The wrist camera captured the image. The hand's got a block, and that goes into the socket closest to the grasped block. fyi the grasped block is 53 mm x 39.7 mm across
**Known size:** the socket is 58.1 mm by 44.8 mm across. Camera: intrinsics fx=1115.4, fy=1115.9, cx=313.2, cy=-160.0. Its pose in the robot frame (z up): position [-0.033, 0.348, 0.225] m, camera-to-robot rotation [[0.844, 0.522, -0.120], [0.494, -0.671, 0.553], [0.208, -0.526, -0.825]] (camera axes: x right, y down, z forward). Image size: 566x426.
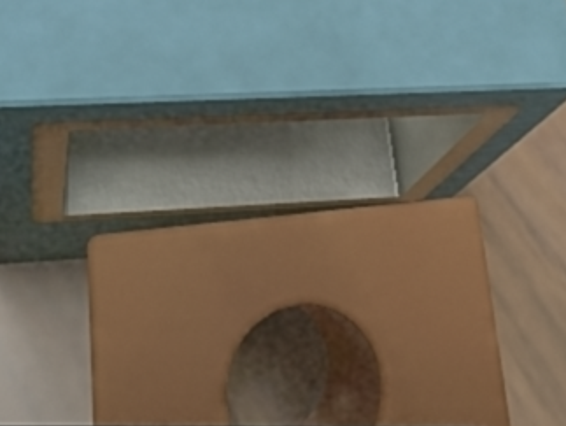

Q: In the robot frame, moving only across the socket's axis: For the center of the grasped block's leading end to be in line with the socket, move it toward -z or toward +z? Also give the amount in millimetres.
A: 0 mm
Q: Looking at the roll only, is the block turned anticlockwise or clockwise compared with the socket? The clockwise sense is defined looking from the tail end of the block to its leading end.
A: Anticlockwise
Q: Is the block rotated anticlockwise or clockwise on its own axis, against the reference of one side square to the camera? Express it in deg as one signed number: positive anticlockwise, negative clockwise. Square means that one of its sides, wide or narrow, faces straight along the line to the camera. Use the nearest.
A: -7.7
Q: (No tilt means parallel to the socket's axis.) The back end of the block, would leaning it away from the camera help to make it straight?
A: No
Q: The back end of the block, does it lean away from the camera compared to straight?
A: Yes
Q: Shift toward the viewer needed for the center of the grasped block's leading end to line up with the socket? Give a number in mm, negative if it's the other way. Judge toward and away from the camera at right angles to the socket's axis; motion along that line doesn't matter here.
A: 1
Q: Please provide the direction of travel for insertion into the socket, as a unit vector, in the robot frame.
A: [-0.60, 0.80, 0.00]
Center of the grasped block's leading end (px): x=269, y=220
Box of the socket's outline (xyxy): [61, 113, 487, 215]
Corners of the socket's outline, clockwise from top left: x=68, y=130, x=487, y=113, x=401, y=196, x=61, y=215
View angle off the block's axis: 88.6 deg
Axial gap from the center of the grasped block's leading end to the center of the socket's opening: 8 mm
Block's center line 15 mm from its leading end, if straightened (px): x=278, y=328
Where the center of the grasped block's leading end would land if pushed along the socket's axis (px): x=265, y=168
